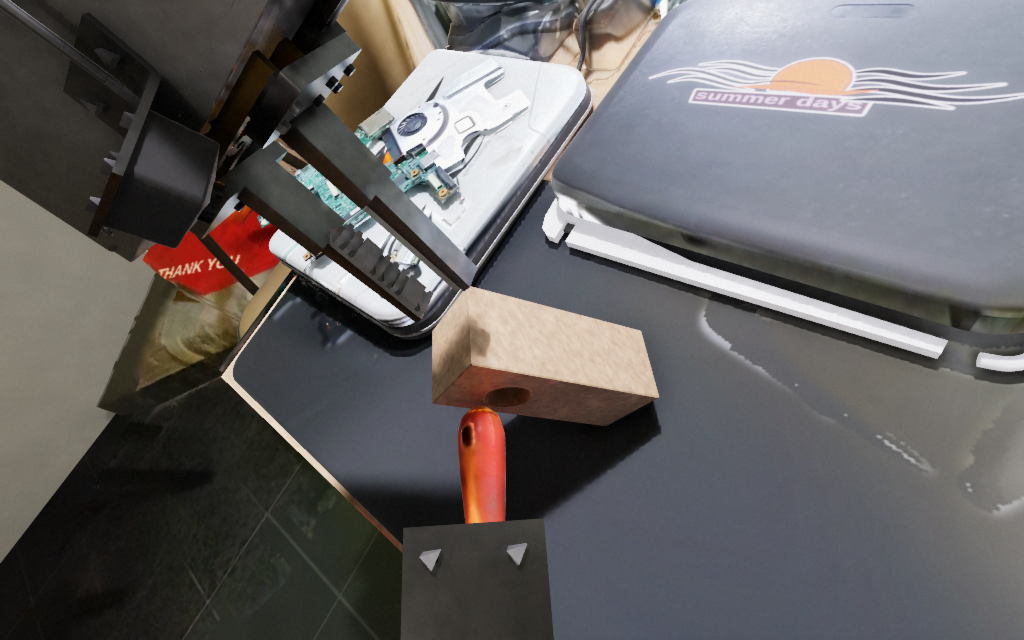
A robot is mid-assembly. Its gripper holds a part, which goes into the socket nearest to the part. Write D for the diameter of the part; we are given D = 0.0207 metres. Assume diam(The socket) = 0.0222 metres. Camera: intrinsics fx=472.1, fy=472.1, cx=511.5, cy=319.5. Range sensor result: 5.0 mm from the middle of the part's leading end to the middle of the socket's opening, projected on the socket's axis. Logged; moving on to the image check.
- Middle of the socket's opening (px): (507, 397)
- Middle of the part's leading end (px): (479, 408)
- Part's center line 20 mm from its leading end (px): (482, 453)
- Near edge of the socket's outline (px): (507, 387)
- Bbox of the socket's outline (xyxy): [483, 387, 531, 406]
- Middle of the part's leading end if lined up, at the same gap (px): (508, 407)
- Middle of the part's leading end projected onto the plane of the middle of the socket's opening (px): (479, 398)
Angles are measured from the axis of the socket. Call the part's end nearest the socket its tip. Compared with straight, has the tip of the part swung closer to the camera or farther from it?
closer
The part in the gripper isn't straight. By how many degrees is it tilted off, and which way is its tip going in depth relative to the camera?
6°, tip toward the camera
